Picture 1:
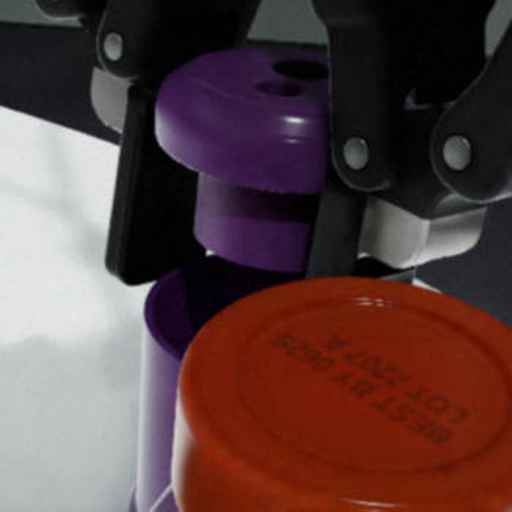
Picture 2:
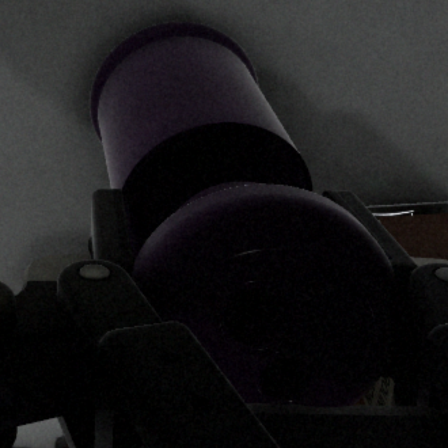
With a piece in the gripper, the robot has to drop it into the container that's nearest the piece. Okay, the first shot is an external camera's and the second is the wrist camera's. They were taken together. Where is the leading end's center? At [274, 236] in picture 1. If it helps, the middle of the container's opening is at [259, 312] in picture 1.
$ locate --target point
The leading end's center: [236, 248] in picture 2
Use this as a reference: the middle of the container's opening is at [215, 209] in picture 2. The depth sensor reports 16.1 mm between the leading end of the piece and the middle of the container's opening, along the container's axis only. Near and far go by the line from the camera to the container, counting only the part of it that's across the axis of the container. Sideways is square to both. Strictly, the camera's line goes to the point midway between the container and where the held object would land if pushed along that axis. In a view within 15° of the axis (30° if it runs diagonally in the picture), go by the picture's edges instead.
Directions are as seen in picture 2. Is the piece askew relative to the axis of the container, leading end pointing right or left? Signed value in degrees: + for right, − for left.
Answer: 1
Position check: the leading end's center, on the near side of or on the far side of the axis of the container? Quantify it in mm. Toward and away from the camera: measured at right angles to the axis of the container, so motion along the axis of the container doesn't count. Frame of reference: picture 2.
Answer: Near side, 1.6 mm
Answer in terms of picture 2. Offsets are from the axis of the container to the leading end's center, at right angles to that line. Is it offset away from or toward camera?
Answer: Toward
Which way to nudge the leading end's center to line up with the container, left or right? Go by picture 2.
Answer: Left
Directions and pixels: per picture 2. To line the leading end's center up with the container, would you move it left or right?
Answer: Left
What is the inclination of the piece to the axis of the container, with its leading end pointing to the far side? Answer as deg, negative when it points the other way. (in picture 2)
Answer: 8
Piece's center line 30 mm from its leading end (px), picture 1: [293, 77]
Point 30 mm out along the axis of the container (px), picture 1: [271, 171]
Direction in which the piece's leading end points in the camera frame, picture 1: [-0.11, 0.91, 0.41]
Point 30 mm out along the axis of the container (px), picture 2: [252, 303]
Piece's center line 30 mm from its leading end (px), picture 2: [269, 344]
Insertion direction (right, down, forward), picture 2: [-0.06, -0.45, 0.89]
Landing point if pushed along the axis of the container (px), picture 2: [218, 201]
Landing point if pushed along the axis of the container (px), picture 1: [267, 309]
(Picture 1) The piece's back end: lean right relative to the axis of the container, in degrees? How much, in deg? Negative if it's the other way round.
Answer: 1
